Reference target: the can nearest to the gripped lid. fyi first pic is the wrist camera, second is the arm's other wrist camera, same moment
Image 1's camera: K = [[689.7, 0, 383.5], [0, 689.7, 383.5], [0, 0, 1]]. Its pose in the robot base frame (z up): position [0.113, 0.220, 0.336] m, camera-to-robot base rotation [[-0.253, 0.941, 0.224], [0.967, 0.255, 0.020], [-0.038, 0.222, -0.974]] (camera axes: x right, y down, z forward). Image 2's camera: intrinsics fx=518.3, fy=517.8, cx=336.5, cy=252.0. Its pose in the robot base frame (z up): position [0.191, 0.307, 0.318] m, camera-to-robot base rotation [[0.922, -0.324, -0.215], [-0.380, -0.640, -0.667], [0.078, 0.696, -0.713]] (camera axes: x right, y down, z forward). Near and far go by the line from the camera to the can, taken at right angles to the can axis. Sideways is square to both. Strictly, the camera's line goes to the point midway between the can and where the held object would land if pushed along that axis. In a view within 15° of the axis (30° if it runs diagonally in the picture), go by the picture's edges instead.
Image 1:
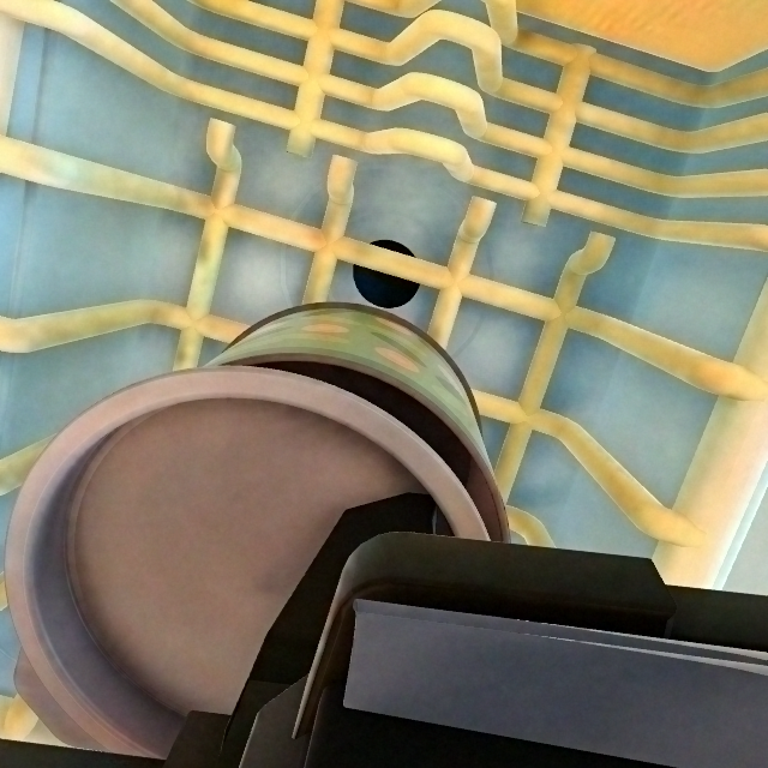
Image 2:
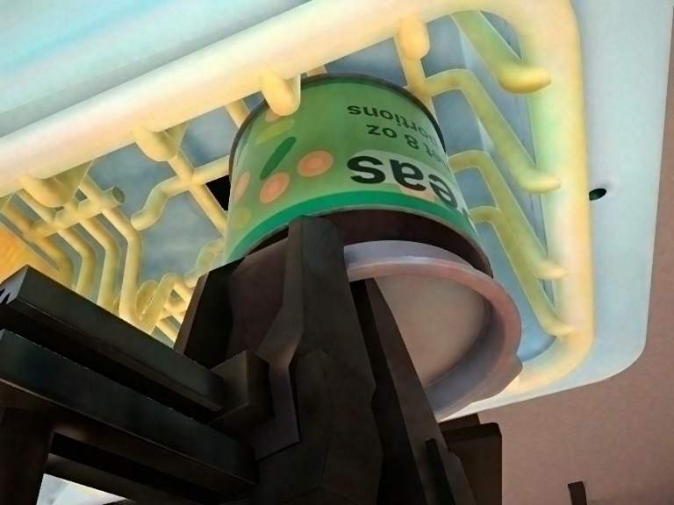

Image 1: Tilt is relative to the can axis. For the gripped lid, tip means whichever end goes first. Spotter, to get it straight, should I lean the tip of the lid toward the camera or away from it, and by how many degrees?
Away from the camera, 4°

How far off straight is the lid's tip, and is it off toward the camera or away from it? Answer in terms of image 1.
4°, toward the camera

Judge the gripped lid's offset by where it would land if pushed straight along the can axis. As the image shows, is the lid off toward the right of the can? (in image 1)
No

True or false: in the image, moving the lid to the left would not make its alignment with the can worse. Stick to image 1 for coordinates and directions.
False
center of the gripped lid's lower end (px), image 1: (265, 567)
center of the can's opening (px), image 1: (298, 559)
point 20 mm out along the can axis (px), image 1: (272, 636)
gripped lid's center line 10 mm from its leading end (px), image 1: (247, 607)
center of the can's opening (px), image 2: (356, 310)
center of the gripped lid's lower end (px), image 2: (366, 333)
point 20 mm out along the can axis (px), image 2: (367, 386)
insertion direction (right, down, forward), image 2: [-0.08, -0.70, 0.71]
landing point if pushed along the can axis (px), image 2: (364, 320)
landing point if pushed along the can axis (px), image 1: (270, 554)

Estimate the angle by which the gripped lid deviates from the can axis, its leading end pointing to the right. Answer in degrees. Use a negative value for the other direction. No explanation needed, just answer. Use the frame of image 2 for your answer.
-4

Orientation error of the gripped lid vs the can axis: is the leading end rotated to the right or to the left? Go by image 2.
left
